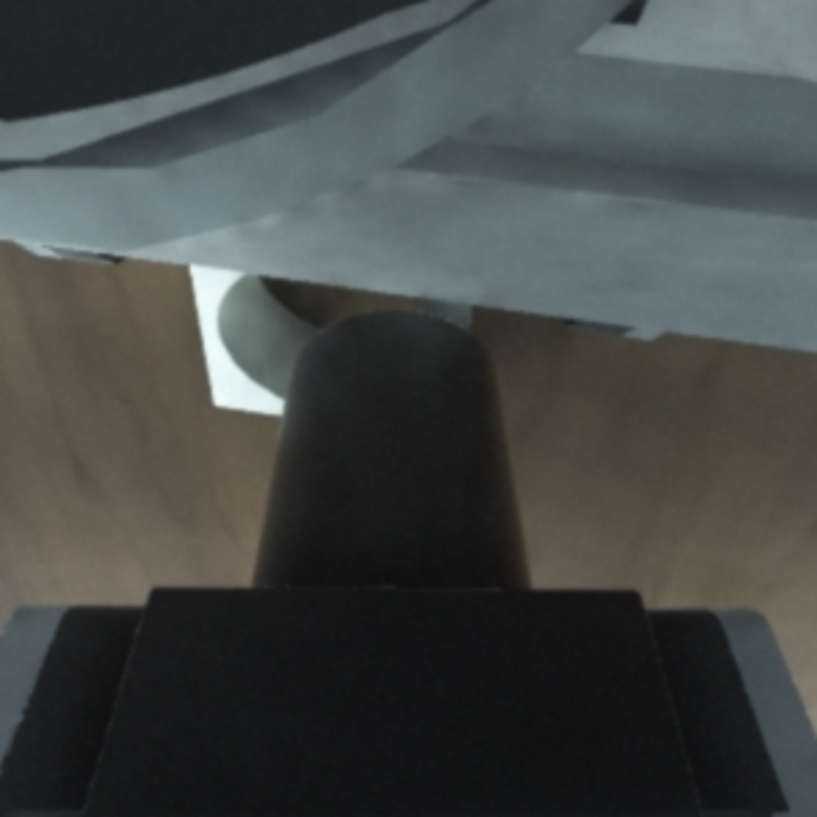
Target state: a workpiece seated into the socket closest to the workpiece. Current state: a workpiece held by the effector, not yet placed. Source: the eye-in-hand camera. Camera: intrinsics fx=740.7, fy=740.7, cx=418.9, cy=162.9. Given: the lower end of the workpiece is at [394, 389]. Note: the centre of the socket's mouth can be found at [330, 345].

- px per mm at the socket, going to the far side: 3.6
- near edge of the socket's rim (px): [345, 264]
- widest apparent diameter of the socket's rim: 231 px
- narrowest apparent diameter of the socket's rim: 148 px
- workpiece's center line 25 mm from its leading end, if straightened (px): [366, 535]
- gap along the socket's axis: 6.3 mm
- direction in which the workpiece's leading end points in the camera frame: [-0.02, -0.49, 0.87]
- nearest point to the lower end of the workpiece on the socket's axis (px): [321, 374]
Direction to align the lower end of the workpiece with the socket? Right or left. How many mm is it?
left, 12.6 mm
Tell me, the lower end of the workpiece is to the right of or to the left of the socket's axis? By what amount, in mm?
right, 12.6 mm
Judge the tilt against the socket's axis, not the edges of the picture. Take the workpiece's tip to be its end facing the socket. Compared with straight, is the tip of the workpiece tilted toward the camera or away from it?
The tip is tilted 9° away from the camera.
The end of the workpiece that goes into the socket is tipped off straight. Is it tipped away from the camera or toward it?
away
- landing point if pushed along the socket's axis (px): [400, 359]
